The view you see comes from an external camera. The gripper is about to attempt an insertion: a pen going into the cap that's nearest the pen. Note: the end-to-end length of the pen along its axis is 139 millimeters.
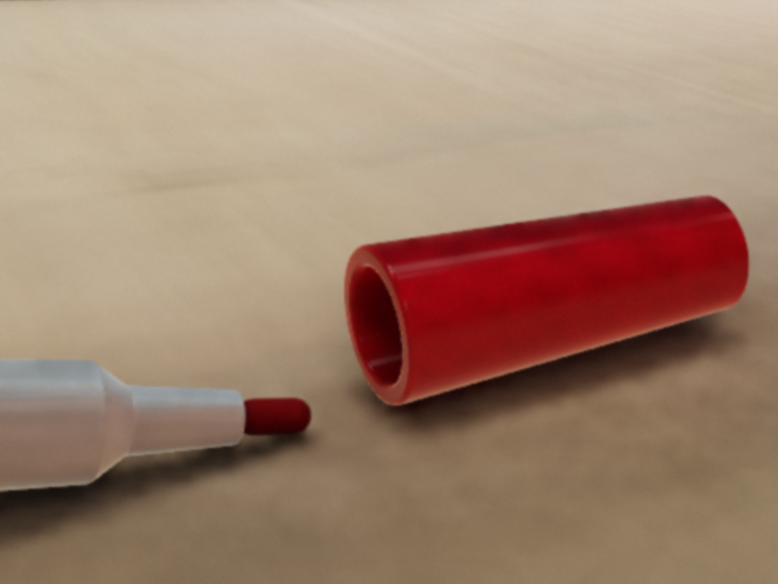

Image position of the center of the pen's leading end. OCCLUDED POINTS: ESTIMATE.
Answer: [309, 415]
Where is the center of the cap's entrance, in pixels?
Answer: [375, 326]
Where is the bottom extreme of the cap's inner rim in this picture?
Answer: [389, 385]
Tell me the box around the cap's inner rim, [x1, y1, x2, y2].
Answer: [350, 266, 400, 385]
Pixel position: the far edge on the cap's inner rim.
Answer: [355, 332]
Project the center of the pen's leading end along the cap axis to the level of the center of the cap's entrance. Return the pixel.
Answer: [389, 395]
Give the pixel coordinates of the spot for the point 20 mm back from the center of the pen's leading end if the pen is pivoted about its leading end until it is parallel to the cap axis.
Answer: [90, 470]
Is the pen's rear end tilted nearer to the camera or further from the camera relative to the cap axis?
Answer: nearer
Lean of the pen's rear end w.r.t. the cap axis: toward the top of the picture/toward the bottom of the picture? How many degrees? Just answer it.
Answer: up, 12°
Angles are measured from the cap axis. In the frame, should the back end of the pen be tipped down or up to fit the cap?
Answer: down
